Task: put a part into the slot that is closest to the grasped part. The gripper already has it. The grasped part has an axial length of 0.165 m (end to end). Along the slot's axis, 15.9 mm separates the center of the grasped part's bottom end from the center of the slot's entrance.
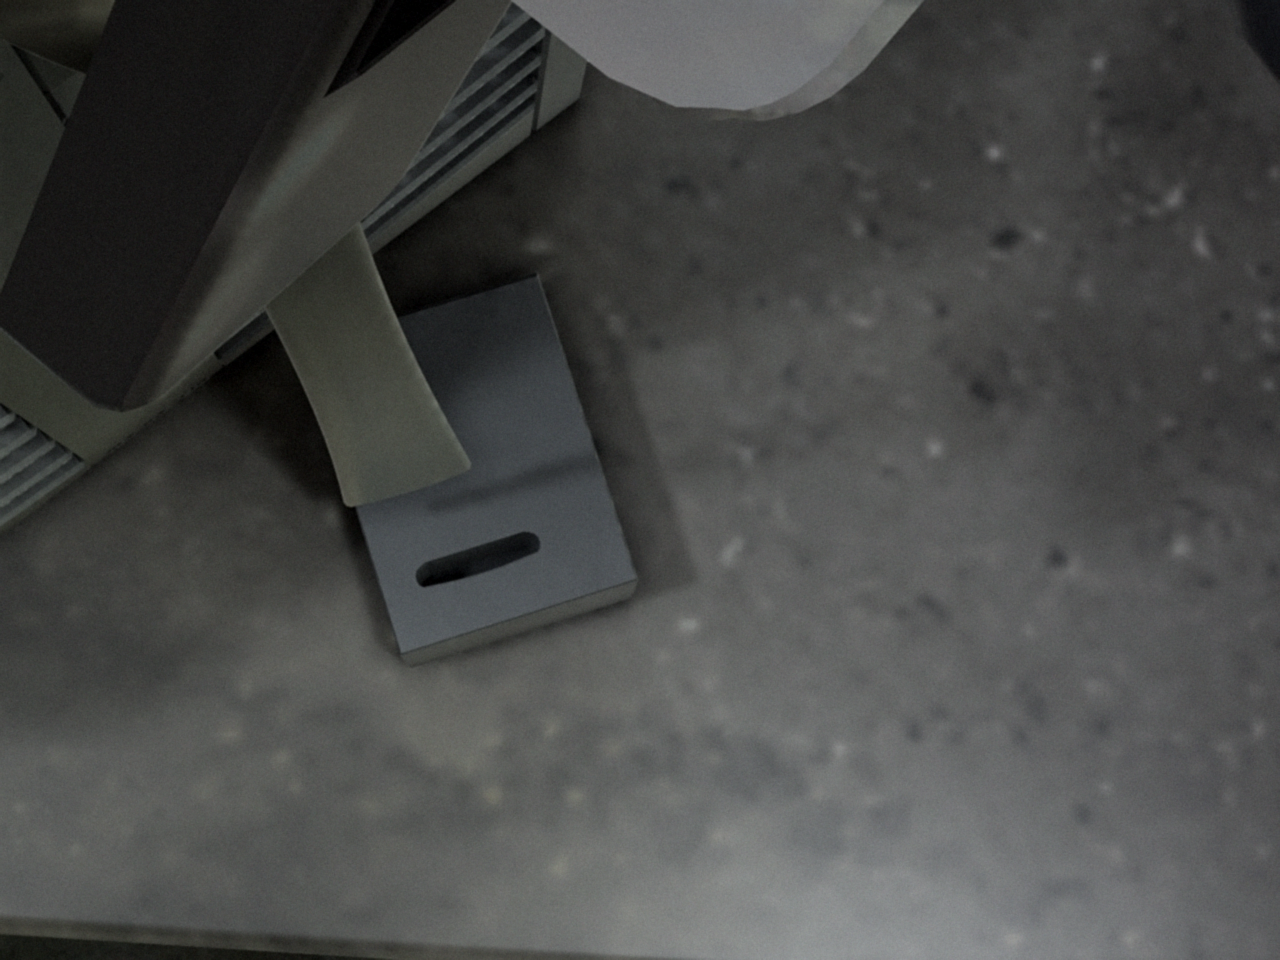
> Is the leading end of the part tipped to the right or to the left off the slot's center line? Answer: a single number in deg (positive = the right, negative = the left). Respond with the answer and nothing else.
0
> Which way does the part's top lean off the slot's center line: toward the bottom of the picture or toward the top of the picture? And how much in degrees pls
down, 1°
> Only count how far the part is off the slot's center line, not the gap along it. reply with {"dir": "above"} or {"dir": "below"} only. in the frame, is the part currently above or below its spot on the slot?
{"dir": "above"}
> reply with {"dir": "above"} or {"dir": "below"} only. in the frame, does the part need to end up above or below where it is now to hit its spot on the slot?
{"dir": "below"}
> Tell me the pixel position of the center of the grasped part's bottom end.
(408, 483)
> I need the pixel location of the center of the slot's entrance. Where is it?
(478, 559)
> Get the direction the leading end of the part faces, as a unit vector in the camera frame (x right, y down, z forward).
[-0.05, 0.16, 0.99]
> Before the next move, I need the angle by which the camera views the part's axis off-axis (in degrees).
10°
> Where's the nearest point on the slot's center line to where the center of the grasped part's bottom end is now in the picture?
(473, 539)
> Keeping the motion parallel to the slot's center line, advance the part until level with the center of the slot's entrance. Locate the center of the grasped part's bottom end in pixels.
(417, 507)
